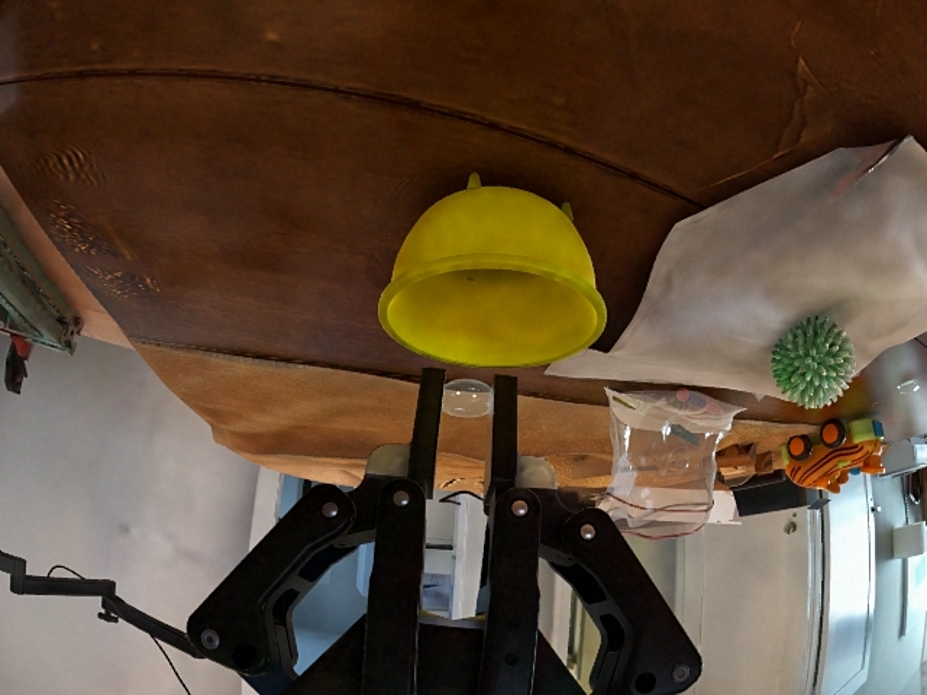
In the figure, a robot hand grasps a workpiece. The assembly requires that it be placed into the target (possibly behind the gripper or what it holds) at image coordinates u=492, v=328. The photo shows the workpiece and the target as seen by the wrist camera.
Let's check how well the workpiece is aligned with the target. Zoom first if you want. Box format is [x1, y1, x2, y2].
[290, 170, 630, 510]
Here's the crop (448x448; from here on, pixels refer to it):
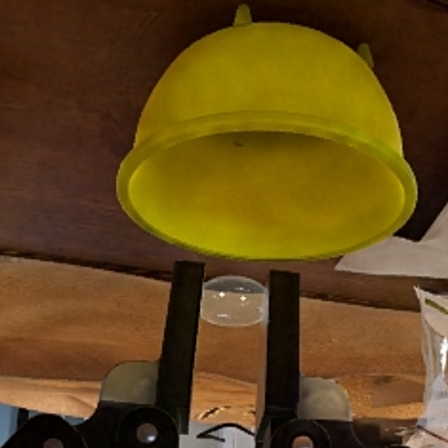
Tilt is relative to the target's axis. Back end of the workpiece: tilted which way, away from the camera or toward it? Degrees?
Toward the camera, 10°
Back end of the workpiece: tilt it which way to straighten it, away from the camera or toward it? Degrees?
Away from the camera, 10°
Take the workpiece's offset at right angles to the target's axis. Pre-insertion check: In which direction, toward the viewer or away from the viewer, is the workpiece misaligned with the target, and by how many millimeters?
Away from the viewer, 34 mm
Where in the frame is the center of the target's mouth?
(266, 209)
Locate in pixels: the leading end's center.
(233, 283)
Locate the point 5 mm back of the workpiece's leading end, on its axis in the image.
(232, 300)
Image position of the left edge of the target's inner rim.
(129, 203)
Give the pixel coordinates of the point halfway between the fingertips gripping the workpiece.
(234, 286)
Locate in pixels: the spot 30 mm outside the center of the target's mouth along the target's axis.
(260, 357)
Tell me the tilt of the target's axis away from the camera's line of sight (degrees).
63
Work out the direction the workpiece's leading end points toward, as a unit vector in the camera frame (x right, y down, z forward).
[0.04, -0.83, 0.56]
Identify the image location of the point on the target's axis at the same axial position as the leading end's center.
(265, 227)
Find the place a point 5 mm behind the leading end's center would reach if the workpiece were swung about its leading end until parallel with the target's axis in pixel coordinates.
(232, 302)
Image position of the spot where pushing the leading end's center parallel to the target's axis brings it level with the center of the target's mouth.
(234, 268)
